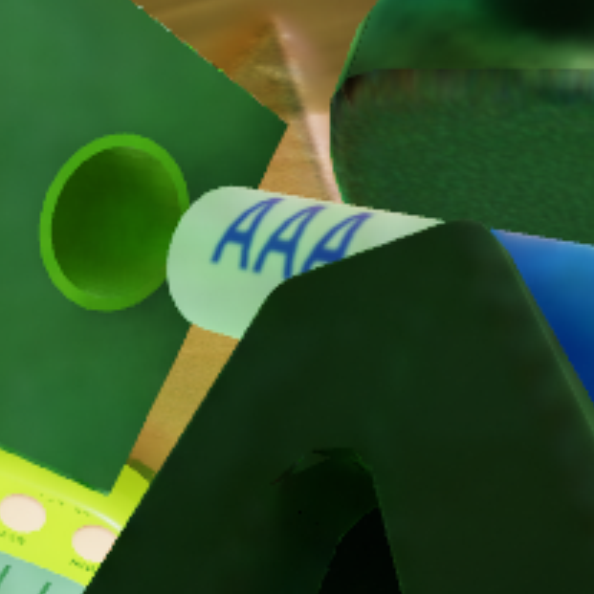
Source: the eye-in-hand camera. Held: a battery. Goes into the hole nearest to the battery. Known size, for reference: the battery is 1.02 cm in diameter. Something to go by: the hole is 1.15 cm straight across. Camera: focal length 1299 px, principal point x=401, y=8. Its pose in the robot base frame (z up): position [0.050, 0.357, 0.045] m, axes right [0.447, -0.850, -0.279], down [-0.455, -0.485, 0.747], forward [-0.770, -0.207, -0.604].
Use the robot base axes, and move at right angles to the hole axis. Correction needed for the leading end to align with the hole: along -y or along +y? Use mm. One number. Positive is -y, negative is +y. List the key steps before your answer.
Move down in the image ≈ -0.8 mm, along [-0.37, -0.24, 0.90]
Move farther from the camera ≈ -2.6 mm, along [-0.37, -0.85, -0.38]
y: -0.8 × -0.24 + -2.6 × -0.85 = 2.4 mm
Answer: -2.4
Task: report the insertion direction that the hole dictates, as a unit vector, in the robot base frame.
[-0.85, 0.47, -0.23]
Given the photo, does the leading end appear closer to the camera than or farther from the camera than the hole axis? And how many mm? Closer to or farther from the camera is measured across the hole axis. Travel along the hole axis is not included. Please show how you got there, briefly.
Leading end at x=221, y=256, hole at x=118, y=222
Gap along the axis ≈ 9.7 mm
Pushed straight in, it lands at x=143, y=238
Its miss has a component of 28.2 px farther from the camera
Scale that way ≈ 10.71 px/mm
Offset = 28.2 / 10.71 = 2.6 mm
Answer: farther, 2.6 mm
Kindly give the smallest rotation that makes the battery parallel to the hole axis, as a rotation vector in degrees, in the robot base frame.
[0, 0, 0]
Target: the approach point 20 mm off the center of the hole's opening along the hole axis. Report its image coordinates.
x=291, y=259
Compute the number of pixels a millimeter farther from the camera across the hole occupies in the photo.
10.9
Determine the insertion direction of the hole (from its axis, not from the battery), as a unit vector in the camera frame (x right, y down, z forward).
[-0.72, -0.01, 0.69]
